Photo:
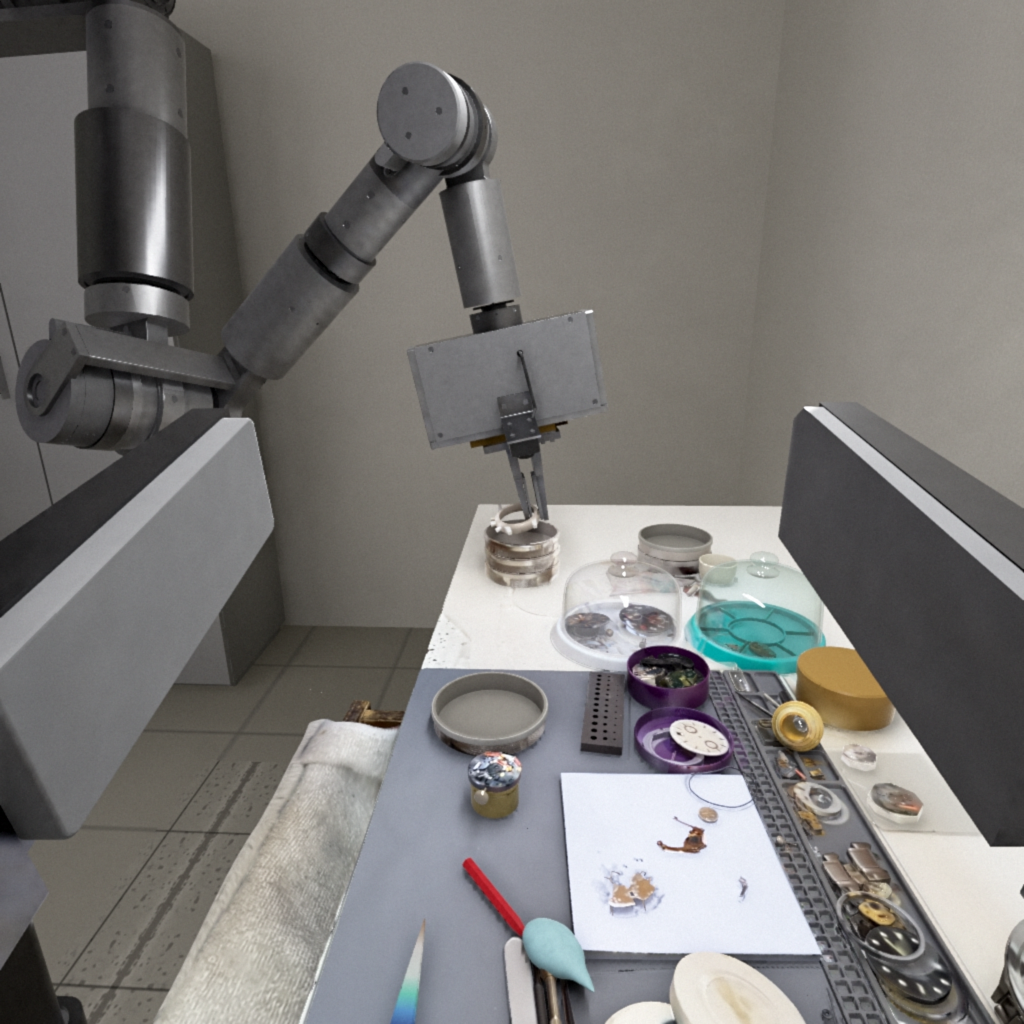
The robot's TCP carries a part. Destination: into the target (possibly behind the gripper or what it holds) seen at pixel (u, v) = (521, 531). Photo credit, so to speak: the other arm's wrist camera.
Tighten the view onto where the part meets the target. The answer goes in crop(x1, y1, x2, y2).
crop(430, 460, 590, 620)
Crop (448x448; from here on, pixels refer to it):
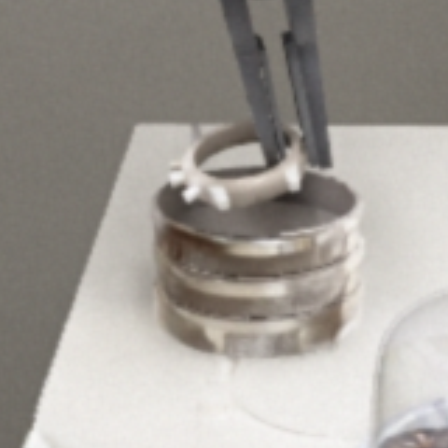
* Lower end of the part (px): [247, 174]
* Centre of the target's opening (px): [256, 199]
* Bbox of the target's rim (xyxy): [157, 167, 355, 235]
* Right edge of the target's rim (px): [356, 198]
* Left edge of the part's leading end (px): [186, 182]
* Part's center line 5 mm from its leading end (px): [244, 161]
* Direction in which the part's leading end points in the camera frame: [0.17, 0.84, 0.52]
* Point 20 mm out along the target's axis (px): [255, 140]
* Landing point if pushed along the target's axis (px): [247, 197]
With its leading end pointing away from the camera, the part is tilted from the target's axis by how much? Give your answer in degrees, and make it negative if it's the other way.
+13
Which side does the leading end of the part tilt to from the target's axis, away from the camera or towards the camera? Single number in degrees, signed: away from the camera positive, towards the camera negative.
+13
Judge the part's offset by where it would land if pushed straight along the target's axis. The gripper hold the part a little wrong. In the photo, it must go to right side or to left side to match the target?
Right side
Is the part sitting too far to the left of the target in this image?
Yes
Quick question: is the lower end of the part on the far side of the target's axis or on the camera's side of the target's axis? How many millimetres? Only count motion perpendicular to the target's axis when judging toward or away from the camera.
Hard to tell from this view: somewhere between 4 mm to the camera's side and 7 mm to the far side. I'd look again from closer, or from another side.
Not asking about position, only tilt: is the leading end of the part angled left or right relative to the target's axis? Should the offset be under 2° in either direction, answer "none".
Right
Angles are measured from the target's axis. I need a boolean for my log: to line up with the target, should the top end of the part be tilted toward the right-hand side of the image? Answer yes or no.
yes
